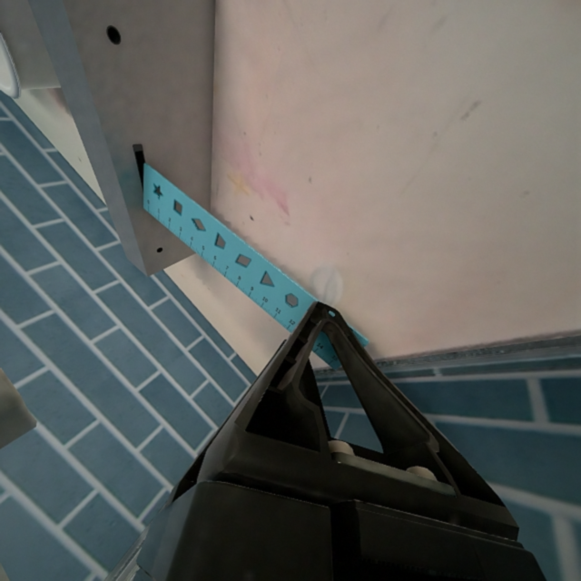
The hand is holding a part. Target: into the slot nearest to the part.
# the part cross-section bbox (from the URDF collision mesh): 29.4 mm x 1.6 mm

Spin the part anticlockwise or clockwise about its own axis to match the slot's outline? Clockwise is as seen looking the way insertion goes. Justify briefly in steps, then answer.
Across its leading end, its midline runs from x=144, y=208 to x=145, y=162
Matched to the slot, that would run from x=148, y=207 to x=139, y=162
So it's rolled about 12° clockwise
Answer: anticlockwise

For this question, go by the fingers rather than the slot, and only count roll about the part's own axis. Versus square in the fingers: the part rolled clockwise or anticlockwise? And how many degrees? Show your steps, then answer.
Across its leading end, its midline runs from x=144, y=208 to x=145, y=162
Square in the fingers, that would run from x=143, y=208 to x=145, y=162
So it's rolled about 2° anticlockwise
Answer: 2° anticlockwise

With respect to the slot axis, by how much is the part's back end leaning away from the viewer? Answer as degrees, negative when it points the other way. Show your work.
If it were straight, the part would be seen about 40° from end-on
It's seen about 41° from end-on
Its back end leans 41 - 40 = 1° away from the viewer, so its leading end points toward the viewer
Answer: +1

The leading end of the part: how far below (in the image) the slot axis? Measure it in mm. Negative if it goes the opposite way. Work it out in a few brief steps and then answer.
Leading end at x=144, y=186, slot at x=144, y=179
Gap along the axis ≈ 1.5 mm
Pushed straight in, it lands at x=143, y=185
Its miss has a component of 6.0 px toward the bottom of the picture
Scale that way ≈ 1.6 px/mm
Offset = 6.0 / 1.6 = 3.8 mm
Answer: +3.8

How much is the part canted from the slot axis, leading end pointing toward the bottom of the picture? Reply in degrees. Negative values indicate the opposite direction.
-1
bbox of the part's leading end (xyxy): [143, 162, 146, 208]
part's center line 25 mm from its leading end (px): x=171, y=209
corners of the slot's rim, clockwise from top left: x=134, y=151, x=142, y=150, x=152, y=201, x=146, y=203
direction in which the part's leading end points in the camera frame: [-0.77, -0.62, 0.15]
